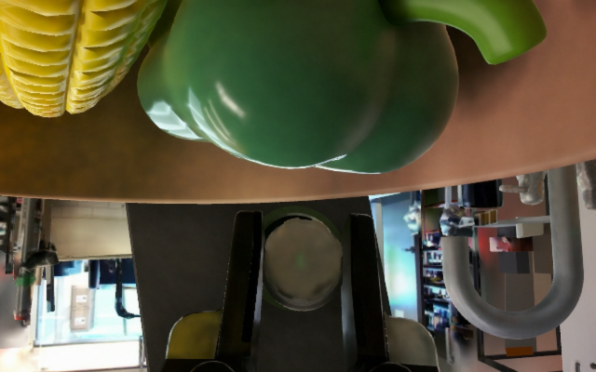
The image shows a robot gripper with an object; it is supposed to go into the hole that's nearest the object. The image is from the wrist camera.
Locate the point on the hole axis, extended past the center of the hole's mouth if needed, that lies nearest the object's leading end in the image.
(295, 258)

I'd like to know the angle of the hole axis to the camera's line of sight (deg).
2

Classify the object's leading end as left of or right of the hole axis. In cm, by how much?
0.20 cm right

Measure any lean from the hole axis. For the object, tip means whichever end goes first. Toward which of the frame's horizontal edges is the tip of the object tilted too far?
Toward the bottom edge

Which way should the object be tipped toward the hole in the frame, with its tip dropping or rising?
rising

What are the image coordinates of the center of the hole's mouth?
(295, 257)

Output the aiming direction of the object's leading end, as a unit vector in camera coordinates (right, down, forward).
[0.01, 0.22, 0.97]

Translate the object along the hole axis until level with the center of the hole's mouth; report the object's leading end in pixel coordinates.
(302, 264)

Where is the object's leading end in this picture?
(302, 265)

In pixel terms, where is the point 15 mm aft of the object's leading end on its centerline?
(302, 262)

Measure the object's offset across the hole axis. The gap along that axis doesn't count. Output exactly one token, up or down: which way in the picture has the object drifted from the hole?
down

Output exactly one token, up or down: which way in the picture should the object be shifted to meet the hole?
up
